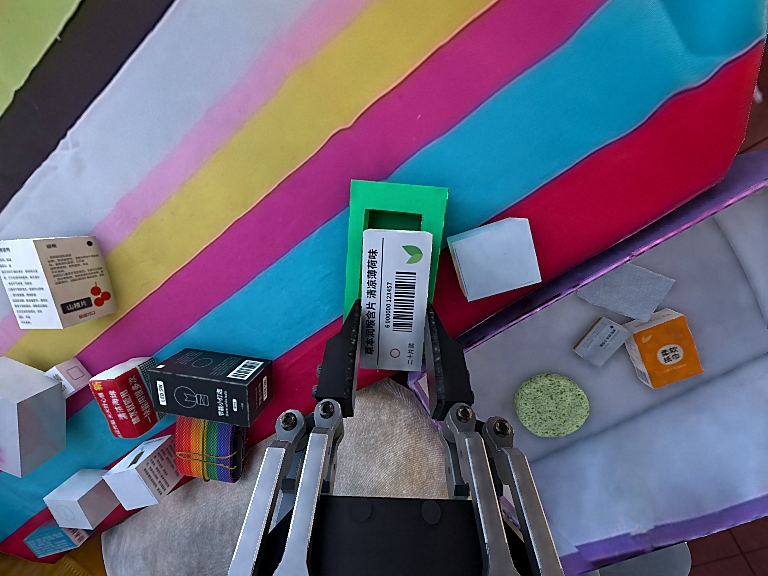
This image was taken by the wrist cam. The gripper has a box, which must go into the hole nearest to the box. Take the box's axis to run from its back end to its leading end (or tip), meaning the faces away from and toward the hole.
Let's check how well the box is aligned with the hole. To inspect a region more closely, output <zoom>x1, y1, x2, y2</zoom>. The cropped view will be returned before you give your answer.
<zoom>280, 130, 530, 380</zoom>
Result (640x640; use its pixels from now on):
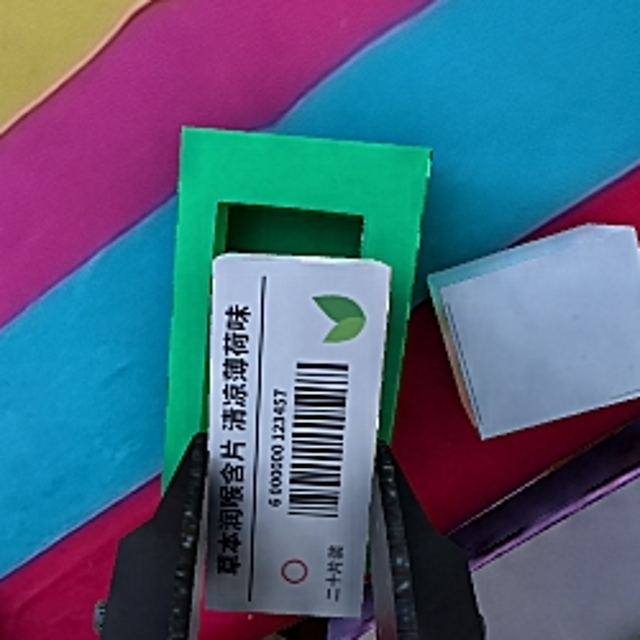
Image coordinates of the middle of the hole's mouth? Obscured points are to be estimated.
(274, 366)
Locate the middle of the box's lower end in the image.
(291, 415)
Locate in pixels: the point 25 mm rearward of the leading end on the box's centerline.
(291, 447)
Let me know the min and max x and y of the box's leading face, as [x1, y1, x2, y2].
[215, 252, 375, 563]
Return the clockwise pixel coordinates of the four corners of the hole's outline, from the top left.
(216, 200), (365, 214), (328, 516), (195, 498)
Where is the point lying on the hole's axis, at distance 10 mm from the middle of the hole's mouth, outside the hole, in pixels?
(270, 375)
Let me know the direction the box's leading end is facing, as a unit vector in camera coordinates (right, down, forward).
[0.03, -0.24, 0.97]
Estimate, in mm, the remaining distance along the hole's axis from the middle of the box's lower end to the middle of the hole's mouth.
Can't tell exactly from nearly end-on: roughly 6 to 24 mm. A look from the side would help.
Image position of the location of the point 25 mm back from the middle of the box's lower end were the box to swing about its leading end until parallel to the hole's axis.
(280, 449)
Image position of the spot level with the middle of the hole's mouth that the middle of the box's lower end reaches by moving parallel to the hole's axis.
(294, 406)
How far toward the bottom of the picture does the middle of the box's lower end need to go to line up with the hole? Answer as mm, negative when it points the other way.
-9.9
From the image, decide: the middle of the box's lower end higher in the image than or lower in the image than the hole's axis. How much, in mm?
Lower, 9.9 mm
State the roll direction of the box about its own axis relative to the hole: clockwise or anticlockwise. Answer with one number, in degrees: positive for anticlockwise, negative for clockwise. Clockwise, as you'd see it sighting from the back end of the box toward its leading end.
3
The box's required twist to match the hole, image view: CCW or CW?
CW
